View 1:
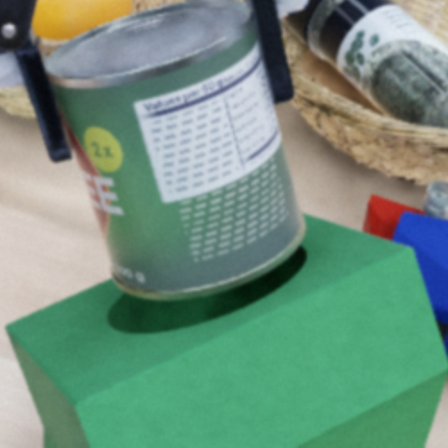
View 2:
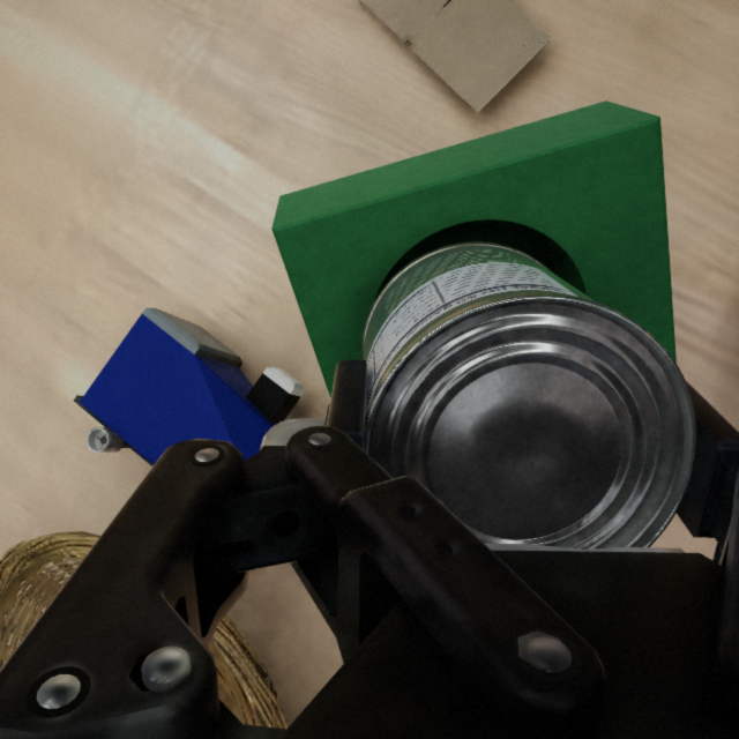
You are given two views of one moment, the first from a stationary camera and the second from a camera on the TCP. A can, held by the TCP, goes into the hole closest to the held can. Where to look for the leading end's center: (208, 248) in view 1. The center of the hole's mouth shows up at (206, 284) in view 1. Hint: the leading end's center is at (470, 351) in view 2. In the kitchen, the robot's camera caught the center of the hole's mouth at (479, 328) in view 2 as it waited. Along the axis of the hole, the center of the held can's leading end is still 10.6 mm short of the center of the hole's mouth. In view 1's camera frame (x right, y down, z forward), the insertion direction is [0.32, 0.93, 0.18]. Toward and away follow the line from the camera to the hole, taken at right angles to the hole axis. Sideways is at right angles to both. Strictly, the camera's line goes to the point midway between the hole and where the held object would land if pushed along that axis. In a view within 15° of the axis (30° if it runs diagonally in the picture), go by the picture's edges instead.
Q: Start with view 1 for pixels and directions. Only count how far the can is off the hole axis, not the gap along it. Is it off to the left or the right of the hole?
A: right
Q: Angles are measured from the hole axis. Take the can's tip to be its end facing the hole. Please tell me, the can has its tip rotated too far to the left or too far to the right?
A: Too far to the left.
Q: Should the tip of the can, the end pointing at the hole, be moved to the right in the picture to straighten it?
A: Yes
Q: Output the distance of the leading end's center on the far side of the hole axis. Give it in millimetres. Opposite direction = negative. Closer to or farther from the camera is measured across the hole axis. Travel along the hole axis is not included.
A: 2.9
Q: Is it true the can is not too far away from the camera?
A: No
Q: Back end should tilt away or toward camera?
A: away
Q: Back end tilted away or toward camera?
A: toward
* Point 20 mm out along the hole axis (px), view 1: (186, 229)
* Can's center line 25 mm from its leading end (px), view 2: (484, 378)
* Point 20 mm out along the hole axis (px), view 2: (493, 356)
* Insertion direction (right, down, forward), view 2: [-0.06, -0.46, 0.89]
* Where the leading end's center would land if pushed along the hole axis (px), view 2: (464, 336)
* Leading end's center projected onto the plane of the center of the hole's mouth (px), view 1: (218, 277)
